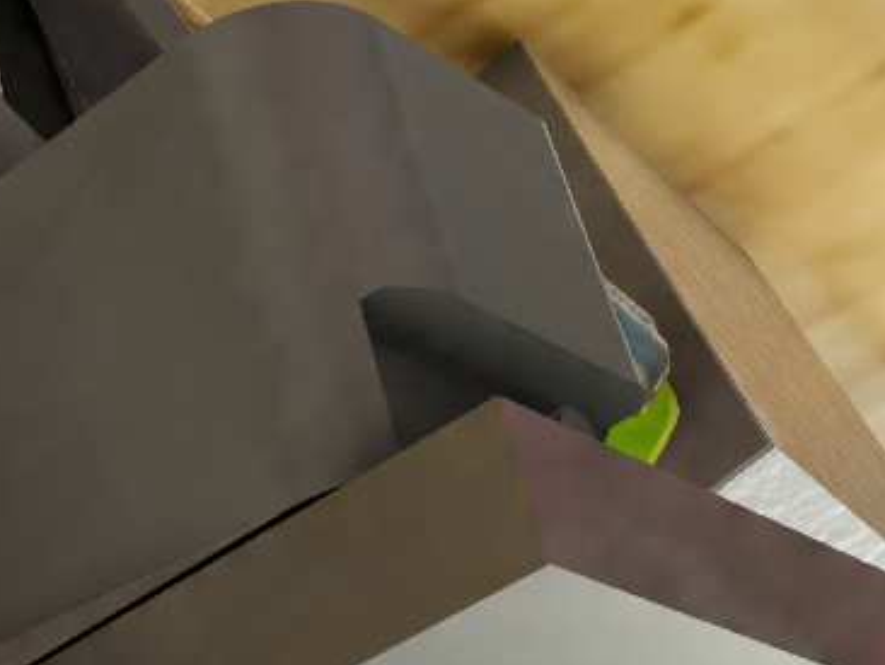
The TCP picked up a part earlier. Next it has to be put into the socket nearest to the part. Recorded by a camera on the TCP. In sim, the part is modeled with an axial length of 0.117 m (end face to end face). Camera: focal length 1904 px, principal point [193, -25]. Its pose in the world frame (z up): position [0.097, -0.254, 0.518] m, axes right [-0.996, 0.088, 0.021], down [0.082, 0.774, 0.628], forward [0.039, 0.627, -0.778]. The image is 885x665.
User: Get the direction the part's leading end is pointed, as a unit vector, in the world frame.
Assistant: [-0.64, 0.77, 0.06]

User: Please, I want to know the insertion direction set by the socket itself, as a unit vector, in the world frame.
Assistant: [-0.60, 0.80, 0.00]

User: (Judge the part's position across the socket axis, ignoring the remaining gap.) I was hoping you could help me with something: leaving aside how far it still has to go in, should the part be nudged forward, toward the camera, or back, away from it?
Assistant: back

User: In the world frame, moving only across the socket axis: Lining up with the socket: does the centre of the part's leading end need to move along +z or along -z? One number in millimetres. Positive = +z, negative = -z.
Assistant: 2.5

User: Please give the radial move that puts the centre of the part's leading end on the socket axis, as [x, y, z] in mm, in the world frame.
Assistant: [5.0, 3.8, 2.5]

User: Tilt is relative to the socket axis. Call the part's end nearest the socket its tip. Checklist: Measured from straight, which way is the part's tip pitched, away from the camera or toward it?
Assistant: The tip is pitched 4° toward the camera.

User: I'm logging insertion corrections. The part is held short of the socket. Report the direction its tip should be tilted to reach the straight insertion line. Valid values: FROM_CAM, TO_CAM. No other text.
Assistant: FROM_CAM

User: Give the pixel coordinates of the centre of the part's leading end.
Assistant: [632, 383]

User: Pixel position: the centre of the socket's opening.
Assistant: [591, 430]

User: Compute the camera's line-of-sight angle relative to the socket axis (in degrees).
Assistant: 44

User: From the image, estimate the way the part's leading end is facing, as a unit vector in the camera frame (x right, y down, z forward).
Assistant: [0.71, 0.58, 0.41]

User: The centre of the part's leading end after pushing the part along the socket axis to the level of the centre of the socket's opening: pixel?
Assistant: [635, 385]

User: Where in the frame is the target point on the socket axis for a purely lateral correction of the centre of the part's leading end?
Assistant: [588, 428]

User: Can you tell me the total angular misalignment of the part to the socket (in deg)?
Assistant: 4
